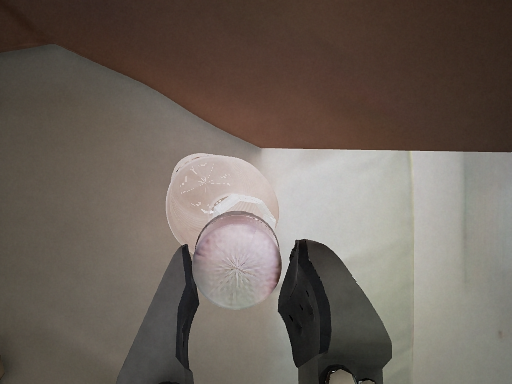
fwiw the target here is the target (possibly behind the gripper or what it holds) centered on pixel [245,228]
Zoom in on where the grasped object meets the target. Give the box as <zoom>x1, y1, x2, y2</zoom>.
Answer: <zoom>110, 150, 290, 330</zoom>
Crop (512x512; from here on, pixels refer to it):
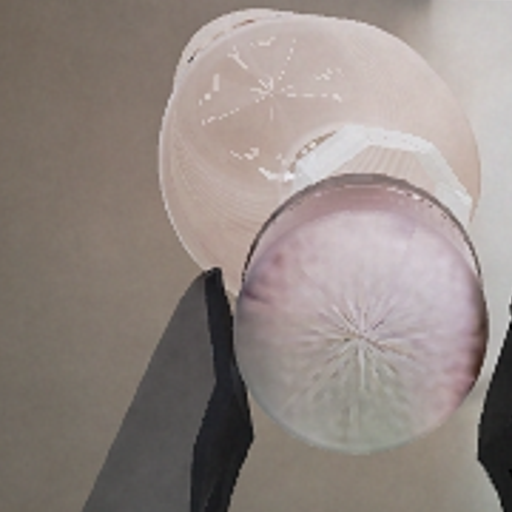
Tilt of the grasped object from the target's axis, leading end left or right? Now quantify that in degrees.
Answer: 9.4 degrees right
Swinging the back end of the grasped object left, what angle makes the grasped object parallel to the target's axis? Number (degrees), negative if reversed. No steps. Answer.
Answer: -9.4
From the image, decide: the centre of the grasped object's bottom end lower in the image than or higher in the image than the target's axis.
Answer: lower
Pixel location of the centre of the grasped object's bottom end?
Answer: [362, 290]
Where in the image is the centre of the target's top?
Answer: [386, 222]
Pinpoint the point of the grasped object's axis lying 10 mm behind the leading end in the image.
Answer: [364, 311]
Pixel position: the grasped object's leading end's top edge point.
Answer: [362, 172]
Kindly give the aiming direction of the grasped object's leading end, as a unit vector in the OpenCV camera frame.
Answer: [-0.07, -0.11, 0.99]
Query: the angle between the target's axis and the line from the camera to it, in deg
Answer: 16.3
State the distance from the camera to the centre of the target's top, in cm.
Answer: 16.3 cm
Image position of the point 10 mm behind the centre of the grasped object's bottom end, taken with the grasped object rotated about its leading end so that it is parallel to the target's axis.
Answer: [376, 309]
